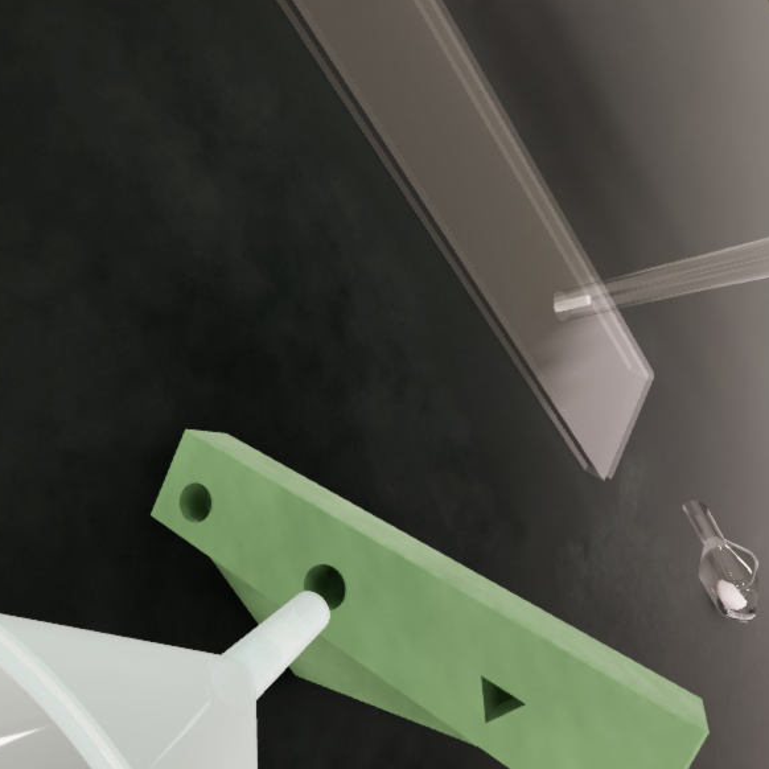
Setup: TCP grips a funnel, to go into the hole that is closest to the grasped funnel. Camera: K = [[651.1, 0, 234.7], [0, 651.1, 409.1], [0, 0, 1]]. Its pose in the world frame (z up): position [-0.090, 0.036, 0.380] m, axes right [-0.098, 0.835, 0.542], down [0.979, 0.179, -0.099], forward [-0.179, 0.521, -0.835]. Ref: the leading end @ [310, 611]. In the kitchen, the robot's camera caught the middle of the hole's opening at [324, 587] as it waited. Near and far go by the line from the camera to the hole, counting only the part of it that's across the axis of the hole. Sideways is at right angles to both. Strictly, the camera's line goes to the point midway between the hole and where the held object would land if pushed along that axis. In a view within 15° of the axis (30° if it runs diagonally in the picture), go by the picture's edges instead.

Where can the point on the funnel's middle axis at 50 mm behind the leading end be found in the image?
[203, 708]
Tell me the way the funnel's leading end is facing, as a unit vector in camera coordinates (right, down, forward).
[0.50, -0.09, 0.86]
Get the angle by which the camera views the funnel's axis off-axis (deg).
32 degrees
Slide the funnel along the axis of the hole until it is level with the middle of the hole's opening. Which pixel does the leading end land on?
[333, 602]
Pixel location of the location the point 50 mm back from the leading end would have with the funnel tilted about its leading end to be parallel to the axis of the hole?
[192, 656]
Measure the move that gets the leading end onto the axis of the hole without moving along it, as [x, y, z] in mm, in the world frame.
[-3.5, -1.6, -2.5]
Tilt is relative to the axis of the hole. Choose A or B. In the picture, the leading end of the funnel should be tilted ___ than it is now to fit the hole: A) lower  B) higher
A
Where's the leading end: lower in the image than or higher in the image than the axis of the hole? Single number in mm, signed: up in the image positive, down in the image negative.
-4
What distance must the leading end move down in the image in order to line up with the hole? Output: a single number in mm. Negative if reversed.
-4
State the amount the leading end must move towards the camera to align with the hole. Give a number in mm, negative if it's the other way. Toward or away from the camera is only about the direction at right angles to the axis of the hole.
-1
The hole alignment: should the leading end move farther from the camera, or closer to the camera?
Farther
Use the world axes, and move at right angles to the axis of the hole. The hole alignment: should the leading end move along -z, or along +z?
-z
